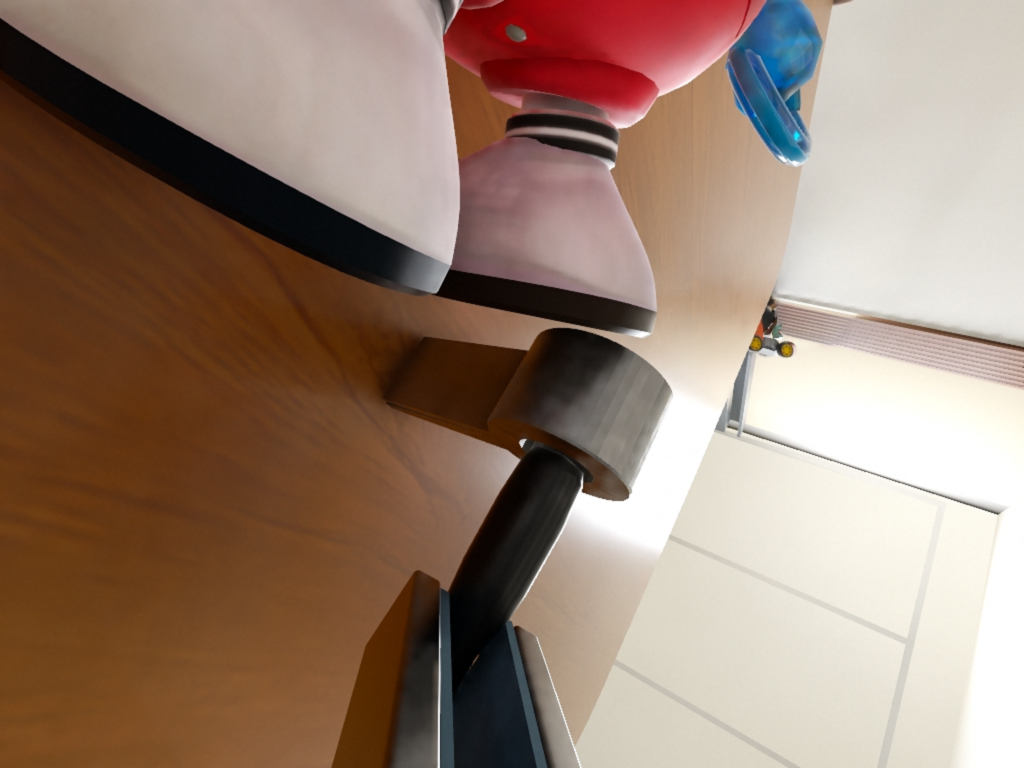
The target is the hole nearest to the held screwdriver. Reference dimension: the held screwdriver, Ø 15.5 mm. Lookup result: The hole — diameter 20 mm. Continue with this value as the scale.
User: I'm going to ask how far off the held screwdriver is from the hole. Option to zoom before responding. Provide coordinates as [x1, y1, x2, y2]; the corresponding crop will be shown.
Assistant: [310, 350, 700, 740]
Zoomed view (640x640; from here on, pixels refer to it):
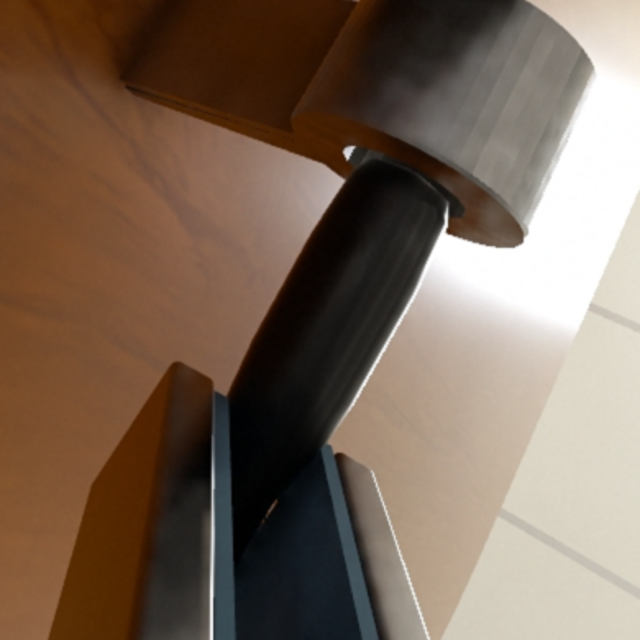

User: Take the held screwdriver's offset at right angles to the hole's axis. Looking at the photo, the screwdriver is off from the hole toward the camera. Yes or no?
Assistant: Yes

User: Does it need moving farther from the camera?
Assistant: Yes.

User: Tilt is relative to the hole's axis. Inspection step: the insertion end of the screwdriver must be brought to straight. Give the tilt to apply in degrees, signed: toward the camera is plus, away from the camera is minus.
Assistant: -11°

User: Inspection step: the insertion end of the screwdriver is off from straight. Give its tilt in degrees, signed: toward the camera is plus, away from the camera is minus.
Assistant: 11°

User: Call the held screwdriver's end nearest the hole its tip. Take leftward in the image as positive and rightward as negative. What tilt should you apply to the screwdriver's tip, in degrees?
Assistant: 2°

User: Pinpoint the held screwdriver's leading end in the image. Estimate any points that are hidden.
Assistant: [413, 172]

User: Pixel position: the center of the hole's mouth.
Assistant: [403, 182]

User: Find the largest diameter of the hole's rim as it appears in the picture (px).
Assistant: 137 px

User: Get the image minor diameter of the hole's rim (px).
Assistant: 34 px

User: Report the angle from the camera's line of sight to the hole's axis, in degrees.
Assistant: 76°

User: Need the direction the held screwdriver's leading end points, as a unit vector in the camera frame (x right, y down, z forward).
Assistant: [0.50, -0.85, 0.15]

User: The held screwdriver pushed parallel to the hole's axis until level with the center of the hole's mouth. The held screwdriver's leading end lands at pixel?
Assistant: [418, 162]

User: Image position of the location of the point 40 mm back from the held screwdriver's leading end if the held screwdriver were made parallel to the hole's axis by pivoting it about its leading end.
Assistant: [262, 464]

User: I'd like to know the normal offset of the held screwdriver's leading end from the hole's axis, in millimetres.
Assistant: 14 mm
